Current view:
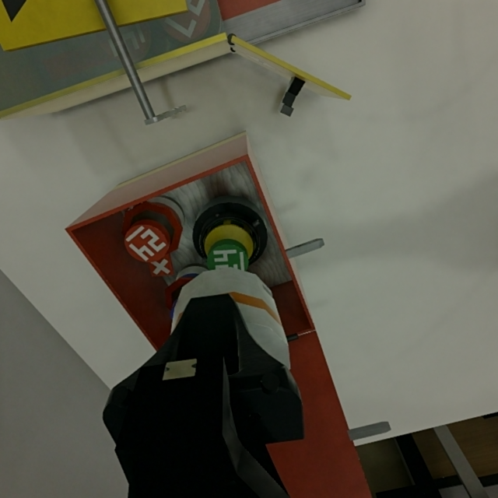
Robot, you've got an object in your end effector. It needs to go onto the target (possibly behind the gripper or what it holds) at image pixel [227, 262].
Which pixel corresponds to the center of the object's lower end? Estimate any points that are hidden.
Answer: [225, 309]
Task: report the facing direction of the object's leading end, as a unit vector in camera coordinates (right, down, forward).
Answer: [-0.12, -0.46, 0.88]
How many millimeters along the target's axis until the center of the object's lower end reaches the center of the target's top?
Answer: 51.8 mm
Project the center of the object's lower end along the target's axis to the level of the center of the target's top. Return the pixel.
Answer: [228, 267]
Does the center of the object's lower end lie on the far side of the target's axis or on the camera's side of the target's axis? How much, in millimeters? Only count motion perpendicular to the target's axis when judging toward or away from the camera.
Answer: 4.1 mm to the far side
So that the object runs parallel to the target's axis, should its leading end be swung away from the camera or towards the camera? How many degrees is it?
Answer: 1° towards
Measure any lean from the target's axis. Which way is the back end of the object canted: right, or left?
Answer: It's canted right.
